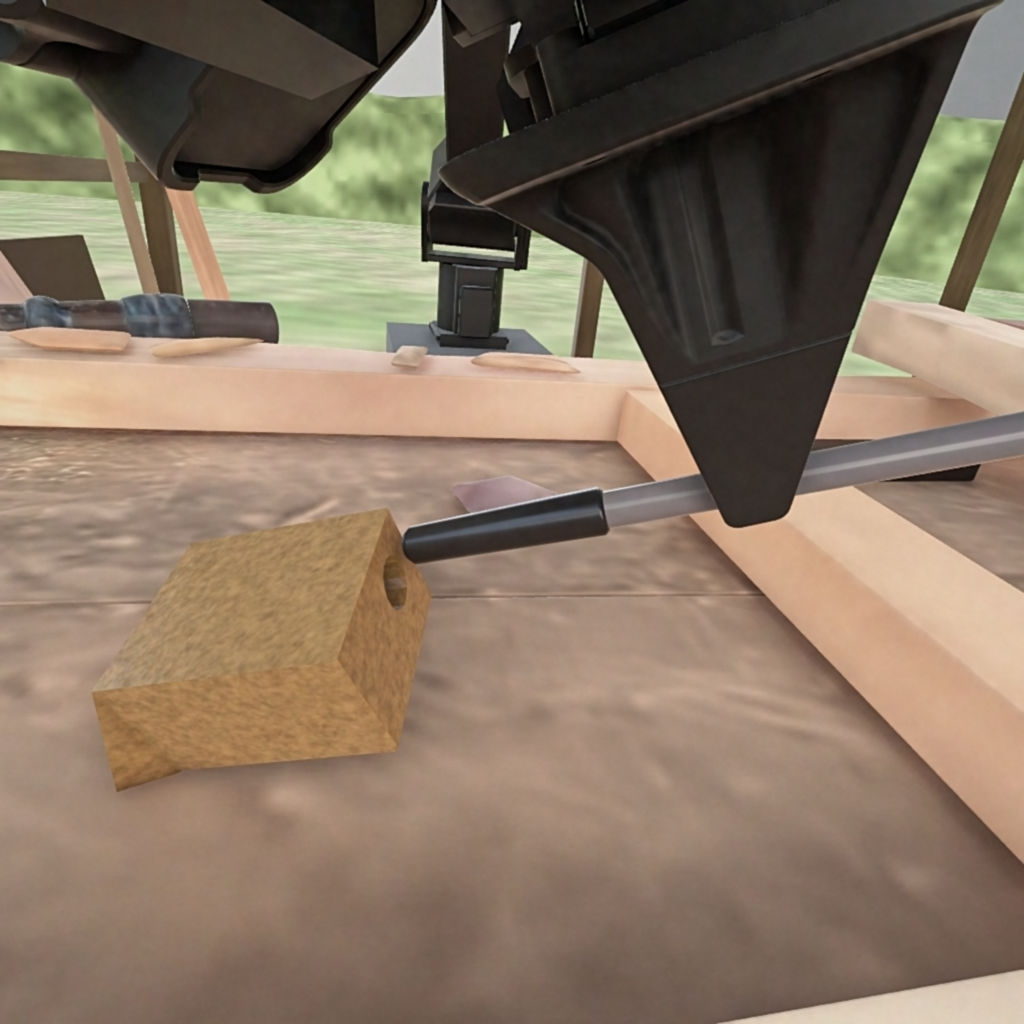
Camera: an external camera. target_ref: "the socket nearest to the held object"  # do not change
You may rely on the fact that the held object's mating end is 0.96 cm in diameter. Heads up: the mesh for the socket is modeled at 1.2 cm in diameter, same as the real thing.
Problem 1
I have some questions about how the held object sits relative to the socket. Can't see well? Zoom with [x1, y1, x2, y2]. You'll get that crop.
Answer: [320, 430, 560, 670]
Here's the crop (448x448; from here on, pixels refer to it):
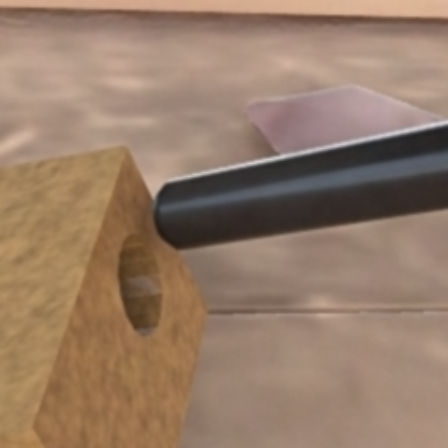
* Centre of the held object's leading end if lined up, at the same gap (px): (176, 279)
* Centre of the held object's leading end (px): (163, 217)
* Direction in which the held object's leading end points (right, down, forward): [-0.95, 0.18, 0.24]
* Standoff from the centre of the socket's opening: 4 mm
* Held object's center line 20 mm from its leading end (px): (327, 187)
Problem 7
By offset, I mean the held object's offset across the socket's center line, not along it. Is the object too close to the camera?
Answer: Yes.
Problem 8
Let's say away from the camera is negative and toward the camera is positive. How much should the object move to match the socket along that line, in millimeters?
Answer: -1 mm
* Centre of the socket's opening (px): (141, 284)
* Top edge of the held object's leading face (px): (158, 182)
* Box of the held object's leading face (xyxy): [147, 182, 179, 253]
